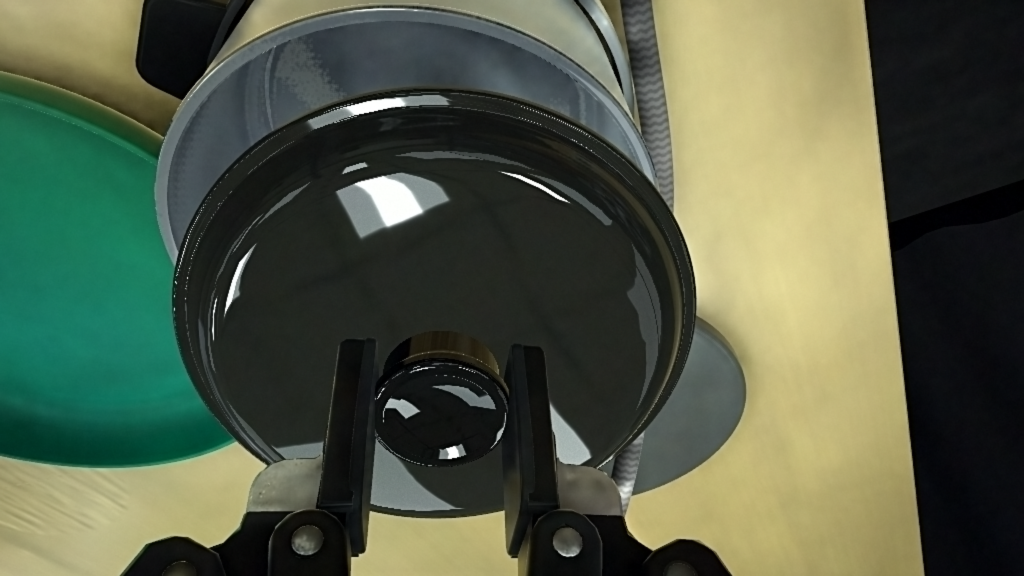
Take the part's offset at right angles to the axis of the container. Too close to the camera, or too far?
Too far.
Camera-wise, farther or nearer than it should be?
Farther
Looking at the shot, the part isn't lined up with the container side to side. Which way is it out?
Right
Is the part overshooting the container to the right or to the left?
right
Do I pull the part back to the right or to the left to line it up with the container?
left
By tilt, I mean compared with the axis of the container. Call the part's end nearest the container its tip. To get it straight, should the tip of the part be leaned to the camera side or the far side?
Lean it 12° to the camera side.
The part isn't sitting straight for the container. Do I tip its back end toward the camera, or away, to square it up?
Away
